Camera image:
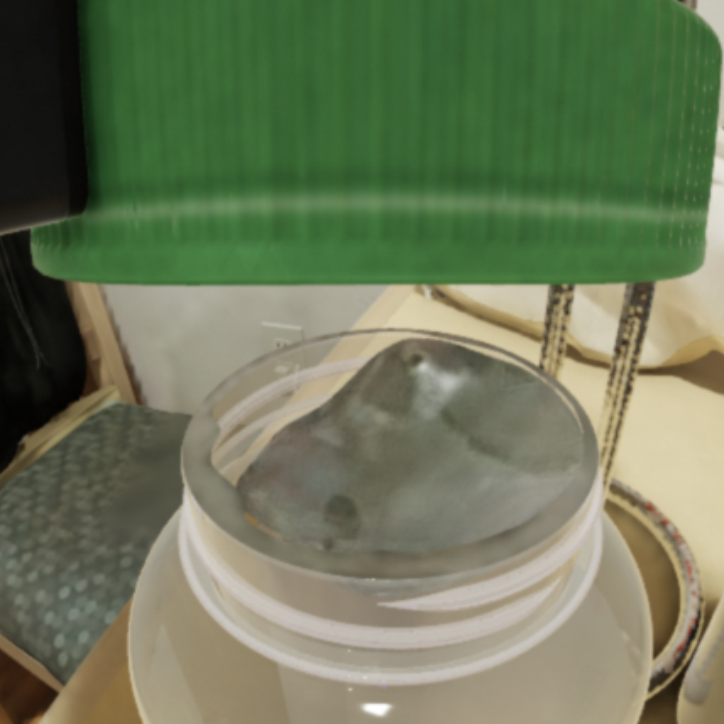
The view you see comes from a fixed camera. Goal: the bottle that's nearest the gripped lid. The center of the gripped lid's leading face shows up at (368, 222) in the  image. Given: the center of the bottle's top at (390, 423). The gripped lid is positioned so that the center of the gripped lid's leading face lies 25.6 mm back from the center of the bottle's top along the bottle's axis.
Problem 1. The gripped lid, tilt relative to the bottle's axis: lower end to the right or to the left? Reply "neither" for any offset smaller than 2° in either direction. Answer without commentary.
neither

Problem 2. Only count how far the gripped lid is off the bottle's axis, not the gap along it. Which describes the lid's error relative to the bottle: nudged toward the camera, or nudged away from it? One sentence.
It's nudged toward the camera.

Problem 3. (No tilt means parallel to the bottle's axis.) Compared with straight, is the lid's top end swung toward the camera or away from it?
The top end is swung away from the camera.

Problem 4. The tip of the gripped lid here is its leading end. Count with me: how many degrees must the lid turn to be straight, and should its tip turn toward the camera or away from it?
12.1 degrees, away from the camera.
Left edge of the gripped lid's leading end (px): (64, 245)
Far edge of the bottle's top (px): (387, 326)
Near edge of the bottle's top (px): (394, 583)
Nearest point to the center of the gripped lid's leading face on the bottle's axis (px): (387, 210)
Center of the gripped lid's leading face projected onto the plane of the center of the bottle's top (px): (374, 443)
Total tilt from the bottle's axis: 12.1°
